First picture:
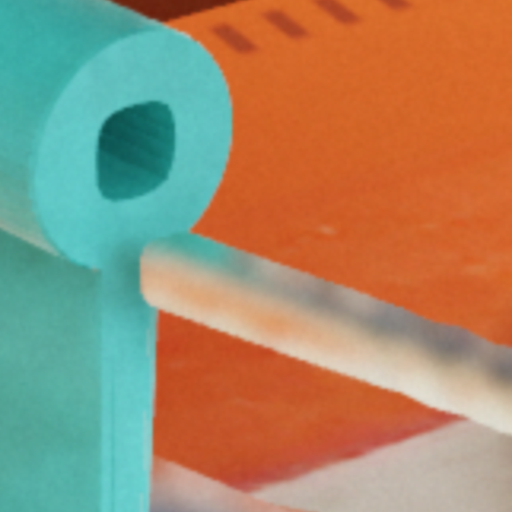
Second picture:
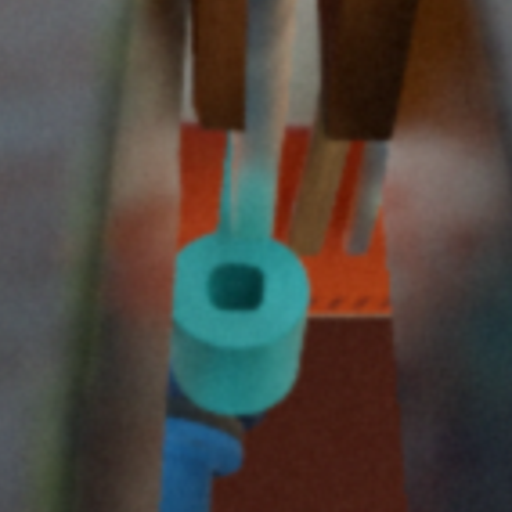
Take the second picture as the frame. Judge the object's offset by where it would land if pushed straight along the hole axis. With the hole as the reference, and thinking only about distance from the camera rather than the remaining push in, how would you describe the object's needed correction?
Closer to the camera
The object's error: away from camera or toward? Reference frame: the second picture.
Away from the camera.
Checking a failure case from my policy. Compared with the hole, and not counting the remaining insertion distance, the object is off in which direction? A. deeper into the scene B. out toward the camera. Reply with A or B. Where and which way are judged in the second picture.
A
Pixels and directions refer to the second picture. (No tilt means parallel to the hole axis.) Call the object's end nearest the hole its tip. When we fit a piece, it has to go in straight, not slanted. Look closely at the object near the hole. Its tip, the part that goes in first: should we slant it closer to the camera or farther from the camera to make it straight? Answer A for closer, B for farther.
A
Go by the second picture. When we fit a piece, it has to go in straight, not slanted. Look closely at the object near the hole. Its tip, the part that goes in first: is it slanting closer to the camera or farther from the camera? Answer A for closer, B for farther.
B
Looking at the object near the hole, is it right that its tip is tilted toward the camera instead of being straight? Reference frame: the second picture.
No
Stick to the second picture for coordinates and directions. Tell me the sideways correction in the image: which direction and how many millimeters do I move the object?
Left, 2 mm
